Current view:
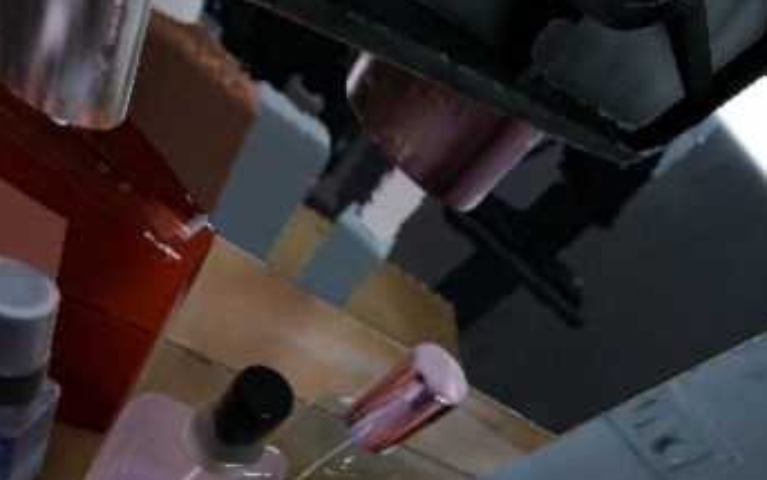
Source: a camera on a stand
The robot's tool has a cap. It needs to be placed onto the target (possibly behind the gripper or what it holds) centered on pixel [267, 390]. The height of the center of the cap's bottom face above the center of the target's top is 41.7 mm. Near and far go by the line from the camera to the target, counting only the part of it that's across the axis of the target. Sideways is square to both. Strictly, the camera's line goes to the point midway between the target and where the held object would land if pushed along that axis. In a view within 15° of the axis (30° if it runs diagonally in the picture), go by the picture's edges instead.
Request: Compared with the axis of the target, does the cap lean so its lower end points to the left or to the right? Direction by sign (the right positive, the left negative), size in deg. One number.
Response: 0

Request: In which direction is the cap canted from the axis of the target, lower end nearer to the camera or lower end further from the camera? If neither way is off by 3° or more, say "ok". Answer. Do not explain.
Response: ok

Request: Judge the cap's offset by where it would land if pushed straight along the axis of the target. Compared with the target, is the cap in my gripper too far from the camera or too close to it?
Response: It's too far from the camera.

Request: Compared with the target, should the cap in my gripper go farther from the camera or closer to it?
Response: It should go closer to the camera.

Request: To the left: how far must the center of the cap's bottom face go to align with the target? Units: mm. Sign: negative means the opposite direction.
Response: -6

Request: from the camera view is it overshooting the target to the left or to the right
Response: to the left

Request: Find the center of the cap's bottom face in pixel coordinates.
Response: (414, 144)

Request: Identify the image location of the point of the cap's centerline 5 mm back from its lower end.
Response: (447, 101)

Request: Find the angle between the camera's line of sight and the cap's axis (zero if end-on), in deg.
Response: 75°

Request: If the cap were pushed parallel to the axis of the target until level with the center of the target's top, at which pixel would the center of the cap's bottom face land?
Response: (252, 355)

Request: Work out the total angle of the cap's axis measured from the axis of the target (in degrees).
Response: 0°
